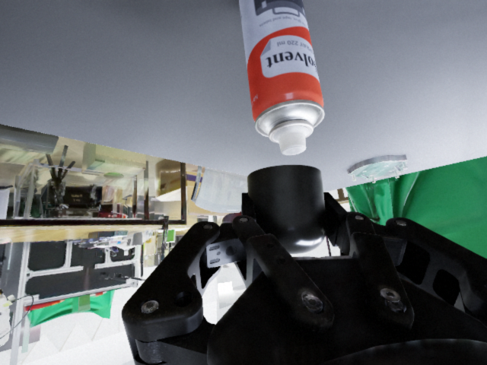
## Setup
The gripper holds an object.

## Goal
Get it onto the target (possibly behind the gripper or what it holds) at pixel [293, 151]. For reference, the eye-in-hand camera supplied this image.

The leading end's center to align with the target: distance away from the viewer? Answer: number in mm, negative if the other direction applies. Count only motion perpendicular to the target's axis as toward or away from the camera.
-2.8
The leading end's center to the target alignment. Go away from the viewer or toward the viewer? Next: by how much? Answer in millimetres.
Toward, 2.8 mm
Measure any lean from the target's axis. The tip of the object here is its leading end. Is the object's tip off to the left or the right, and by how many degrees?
The right, 4°
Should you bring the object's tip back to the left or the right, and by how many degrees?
The left, 4°
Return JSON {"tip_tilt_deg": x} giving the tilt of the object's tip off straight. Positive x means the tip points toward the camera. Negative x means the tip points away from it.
{"tip_tilt_deg": -2}
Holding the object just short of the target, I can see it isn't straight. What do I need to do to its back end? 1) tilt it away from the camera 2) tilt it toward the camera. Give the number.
1
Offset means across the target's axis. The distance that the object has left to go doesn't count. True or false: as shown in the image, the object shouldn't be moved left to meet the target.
True
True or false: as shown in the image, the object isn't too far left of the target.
False
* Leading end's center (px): (283,176)
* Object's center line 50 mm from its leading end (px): (288,249)
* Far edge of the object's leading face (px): (285,185)
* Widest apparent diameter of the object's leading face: 74 px
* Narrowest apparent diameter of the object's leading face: 20 px
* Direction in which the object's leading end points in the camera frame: [-0.02, -0.97, 0.26]
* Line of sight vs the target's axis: 70 degrees
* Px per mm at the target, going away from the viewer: 0.5
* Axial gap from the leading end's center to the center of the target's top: 16.6 mm
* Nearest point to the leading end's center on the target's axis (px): (297,173)
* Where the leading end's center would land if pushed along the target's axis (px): (280,154)
